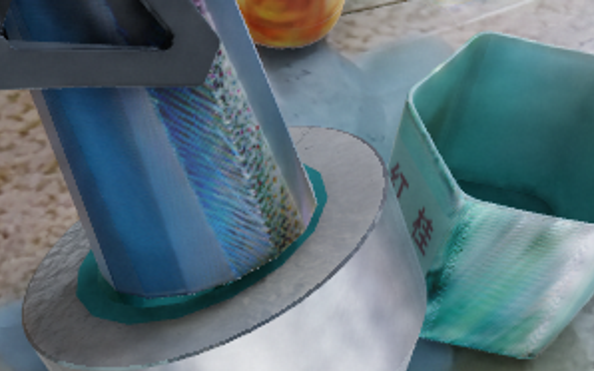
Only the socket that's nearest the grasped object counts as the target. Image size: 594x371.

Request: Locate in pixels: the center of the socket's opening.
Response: (199, 234)

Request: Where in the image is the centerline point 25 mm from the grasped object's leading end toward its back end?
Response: (182, 168)

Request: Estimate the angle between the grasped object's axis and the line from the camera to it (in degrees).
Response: 63

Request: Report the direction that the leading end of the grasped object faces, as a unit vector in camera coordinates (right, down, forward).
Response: [0.27, 0.74, 0.61]

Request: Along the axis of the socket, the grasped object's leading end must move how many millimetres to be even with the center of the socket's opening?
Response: 4 mm

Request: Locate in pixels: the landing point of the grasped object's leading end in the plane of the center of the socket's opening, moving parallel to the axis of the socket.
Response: (213, 242)

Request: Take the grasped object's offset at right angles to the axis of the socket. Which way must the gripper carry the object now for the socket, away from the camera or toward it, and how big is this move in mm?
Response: Away from the camera, 10 mm.

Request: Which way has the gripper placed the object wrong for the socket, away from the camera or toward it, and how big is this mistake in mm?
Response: Toward the camera, 10 mm.

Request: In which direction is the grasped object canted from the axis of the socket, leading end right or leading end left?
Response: Left

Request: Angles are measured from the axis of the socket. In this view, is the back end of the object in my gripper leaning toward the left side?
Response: No

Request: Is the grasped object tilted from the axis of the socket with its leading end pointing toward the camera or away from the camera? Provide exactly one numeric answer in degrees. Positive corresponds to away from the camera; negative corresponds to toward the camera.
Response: -1

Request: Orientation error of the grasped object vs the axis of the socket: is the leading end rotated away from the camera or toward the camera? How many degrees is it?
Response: 1° toward
